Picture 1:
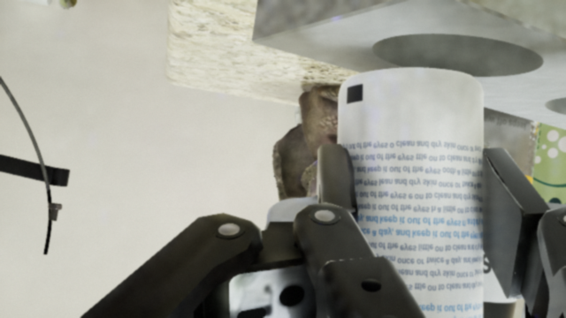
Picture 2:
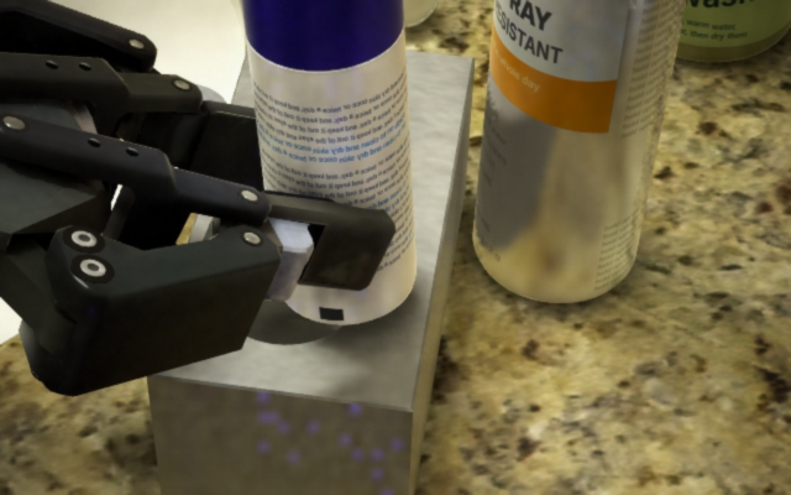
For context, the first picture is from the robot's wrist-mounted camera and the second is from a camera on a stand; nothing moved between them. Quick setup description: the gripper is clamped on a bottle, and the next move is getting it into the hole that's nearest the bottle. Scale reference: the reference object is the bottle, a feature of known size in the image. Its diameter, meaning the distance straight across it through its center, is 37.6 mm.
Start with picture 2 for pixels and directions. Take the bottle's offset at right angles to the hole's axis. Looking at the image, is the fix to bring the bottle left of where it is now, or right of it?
The fix is to bring it left.
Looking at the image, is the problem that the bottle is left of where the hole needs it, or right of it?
It's right of it.
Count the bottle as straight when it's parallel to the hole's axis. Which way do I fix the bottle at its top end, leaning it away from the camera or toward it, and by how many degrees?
Toward the camera, 6°
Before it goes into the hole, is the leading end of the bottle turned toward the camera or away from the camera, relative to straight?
toward
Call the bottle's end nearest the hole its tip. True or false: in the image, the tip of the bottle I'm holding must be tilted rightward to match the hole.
False
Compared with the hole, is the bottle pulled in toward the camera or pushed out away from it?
Pulled in
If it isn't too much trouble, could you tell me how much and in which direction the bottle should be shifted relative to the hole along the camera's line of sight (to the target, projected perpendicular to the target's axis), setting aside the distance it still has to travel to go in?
2.4 mm away from the camera
